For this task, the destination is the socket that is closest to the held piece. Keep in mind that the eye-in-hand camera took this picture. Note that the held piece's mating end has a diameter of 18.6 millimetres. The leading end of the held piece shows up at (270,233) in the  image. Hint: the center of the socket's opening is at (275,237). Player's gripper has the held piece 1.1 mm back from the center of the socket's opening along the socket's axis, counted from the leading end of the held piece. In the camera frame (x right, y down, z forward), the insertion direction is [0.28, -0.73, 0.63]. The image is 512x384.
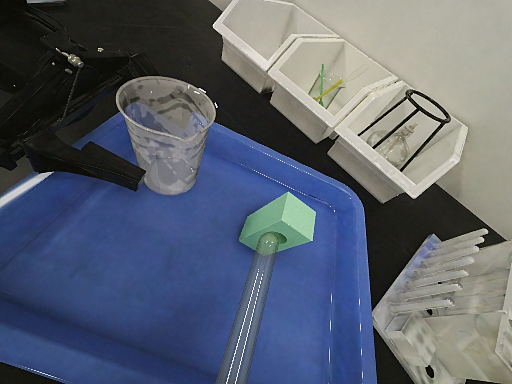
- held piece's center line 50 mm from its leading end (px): (256,288)
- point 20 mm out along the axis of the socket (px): (270,257)
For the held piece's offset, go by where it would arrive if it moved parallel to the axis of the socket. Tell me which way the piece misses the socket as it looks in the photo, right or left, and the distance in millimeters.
Left, 5.3 millimeters
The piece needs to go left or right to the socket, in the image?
Right
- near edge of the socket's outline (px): (277,232)
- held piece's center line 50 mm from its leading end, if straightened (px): (256,288)
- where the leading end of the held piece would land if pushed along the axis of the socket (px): (271,232)
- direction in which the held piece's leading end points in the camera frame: [0.27, -0.73, 0.63]
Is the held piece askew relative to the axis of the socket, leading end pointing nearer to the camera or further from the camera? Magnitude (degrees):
0 deg
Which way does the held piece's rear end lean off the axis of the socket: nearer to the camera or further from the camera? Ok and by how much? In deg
0 deg
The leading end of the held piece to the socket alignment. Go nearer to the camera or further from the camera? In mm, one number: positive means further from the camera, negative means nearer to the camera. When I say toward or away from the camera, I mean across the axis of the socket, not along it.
6.7
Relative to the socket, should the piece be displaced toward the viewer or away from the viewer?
Away from the viewer
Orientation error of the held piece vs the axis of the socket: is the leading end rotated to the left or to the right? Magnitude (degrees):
0 deg
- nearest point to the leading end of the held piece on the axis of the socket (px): (275,238)
